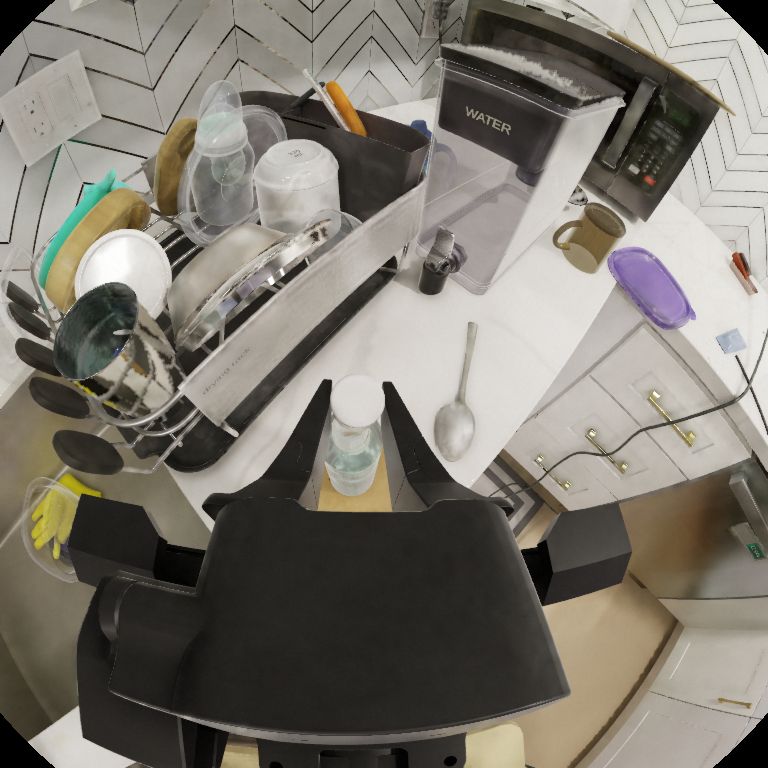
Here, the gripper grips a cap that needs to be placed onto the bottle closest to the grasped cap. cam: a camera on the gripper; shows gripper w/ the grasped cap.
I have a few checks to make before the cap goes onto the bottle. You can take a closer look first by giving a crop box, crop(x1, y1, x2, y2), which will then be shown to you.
crop(300, 370, 420, 490)
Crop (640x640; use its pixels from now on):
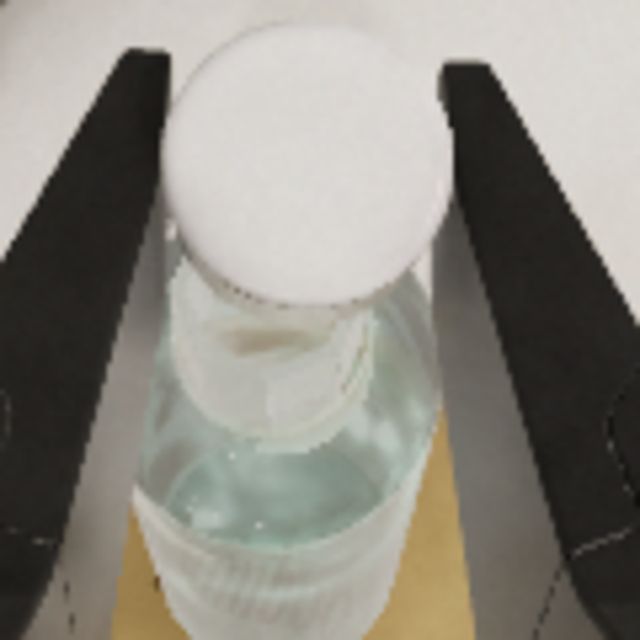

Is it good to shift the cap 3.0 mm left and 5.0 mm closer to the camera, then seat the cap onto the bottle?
Not yet. Swing the cap's upper end 15° farther from the camera, pivoting on its bottom. Then make that move, and guide it straight on.

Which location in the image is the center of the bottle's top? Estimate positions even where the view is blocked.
[268, 287]

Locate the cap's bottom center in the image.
[302, 194]

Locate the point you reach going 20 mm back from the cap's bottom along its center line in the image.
[307, 162]

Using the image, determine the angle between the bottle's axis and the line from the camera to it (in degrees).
19°

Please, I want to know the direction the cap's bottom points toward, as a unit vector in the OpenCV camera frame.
[-0.09, 0.18, 0.98]

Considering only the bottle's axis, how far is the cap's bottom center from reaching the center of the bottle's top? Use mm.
10.4 mm

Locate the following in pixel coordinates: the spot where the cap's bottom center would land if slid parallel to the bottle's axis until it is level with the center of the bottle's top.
[301, 235]

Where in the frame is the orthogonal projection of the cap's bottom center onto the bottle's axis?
[267, 248]
